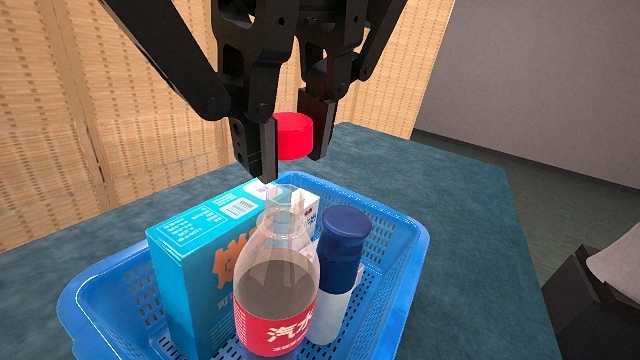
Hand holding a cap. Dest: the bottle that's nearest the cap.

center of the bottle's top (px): (285, 193)
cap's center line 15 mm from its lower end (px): (285, 123)
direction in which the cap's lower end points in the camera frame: [-0.02, 0.83, 0.56]
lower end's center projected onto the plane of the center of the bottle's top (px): (283, 190)

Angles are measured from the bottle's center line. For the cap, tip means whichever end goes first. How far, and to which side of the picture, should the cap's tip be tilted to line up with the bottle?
8.0° to the left

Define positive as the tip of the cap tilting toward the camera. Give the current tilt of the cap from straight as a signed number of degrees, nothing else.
-5.0

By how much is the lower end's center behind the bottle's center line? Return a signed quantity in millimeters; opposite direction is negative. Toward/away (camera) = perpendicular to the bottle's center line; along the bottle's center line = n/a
+4

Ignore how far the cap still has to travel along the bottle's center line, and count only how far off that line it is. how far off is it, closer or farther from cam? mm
farther, 4 mm
